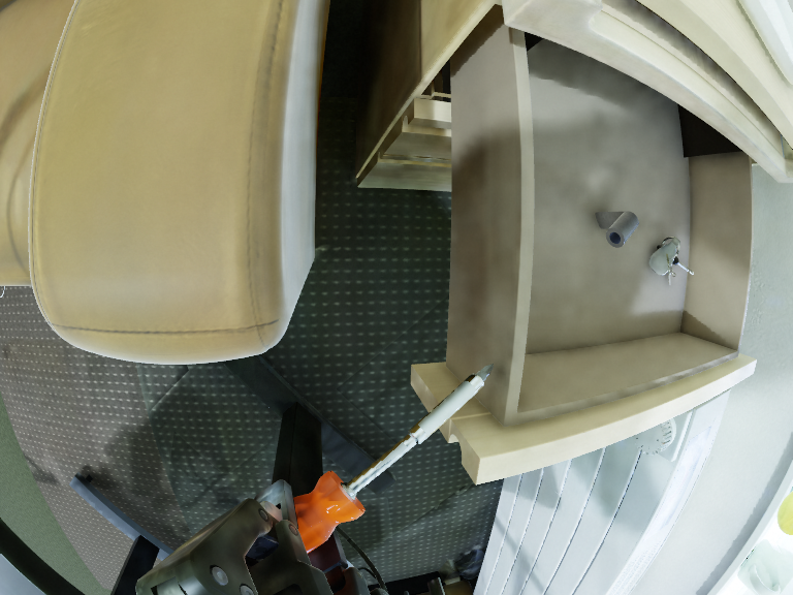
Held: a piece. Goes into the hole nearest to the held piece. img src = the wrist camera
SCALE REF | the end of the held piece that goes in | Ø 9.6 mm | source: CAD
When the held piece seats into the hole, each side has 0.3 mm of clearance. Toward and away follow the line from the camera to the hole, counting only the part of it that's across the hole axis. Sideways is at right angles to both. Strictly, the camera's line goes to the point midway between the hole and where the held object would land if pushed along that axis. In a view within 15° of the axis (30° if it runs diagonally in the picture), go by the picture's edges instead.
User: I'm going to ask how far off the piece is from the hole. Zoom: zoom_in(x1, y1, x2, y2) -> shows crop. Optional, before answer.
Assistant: zoom_in(400, 140, 670, 410)
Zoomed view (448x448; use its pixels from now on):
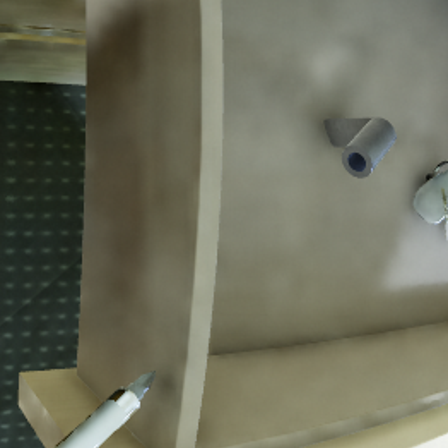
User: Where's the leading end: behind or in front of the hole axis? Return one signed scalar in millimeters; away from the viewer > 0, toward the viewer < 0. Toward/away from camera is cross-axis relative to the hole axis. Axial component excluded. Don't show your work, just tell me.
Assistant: 2.0
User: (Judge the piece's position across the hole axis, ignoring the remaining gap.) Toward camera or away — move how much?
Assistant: 2.0 mm toward the camera.
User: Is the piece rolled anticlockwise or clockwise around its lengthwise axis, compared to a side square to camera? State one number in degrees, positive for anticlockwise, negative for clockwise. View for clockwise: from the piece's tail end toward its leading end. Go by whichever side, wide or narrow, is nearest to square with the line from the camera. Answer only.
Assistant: 16.0
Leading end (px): (155, 372)
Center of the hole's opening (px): (356, 162)
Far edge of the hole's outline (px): (351, 168)
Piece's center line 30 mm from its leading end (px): (93, 431)
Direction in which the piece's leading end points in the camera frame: [0.76, -0.57, 0.31]
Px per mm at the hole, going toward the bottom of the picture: 2.1
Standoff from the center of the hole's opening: 149.5 mm
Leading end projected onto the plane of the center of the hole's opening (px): (354, 164)
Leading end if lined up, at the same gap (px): (157, 370)
